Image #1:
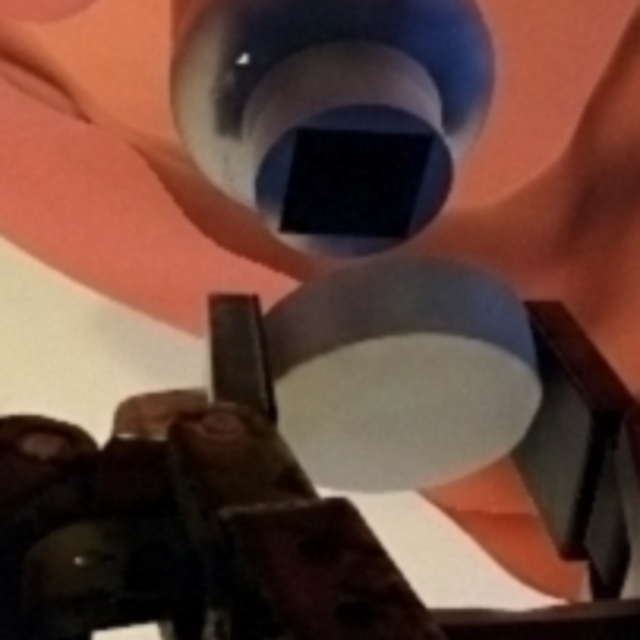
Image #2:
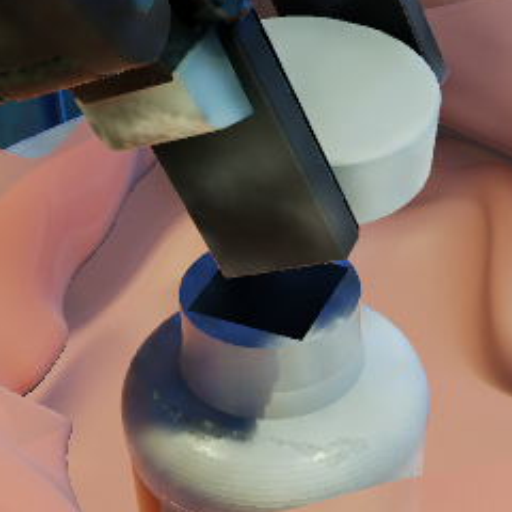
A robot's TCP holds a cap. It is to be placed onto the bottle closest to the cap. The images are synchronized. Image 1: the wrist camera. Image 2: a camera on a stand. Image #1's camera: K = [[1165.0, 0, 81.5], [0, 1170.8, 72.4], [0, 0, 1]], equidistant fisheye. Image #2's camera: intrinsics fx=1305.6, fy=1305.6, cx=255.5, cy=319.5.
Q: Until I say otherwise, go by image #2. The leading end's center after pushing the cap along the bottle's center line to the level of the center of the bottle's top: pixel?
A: (307, 288)
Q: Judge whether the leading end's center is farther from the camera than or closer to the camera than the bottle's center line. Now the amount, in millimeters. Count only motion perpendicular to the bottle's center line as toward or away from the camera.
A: 0.4 mm closer
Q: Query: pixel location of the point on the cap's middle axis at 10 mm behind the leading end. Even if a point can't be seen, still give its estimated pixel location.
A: (309, 95)
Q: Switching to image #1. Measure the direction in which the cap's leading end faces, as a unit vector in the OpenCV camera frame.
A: [0.08, -0.65, 0.76]
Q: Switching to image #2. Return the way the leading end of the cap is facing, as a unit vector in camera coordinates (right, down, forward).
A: [-0.03, 0.72, 0.69]
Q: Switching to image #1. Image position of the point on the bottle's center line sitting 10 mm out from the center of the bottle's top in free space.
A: (364, 230)
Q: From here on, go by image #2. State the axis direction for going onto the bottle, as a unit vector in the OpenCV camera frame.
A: [0.04, 0.77, 0.64]
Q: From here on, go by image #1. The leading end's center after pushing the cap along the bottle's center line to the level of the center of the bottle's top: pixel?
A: (362, 216)
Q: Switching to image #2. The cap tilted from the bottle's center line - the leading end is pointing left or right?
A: left
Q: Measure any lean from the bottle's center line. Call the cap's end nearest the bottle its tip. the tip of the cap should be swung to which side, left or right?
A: right
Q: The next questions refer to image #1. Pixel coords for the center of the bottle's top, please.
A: (355, 185)
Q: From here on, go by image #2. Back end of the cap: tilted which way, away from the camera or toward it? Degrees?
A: Toward the camera, 4°
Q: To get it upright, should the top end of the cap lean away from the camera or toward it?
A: away
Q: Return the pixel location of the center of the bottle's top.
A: (269, 288)
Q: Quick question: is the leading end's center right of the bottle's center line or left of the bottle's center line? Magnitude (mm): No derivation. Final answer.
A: 6.5 mm right
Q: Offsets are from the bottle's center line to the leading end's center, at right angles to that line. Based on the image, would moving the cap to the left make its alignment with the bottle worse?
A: No
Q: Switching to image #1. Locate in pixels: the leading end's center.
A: (389, 349)
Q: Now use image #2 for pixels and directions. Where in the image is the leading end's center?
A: (305, 149)
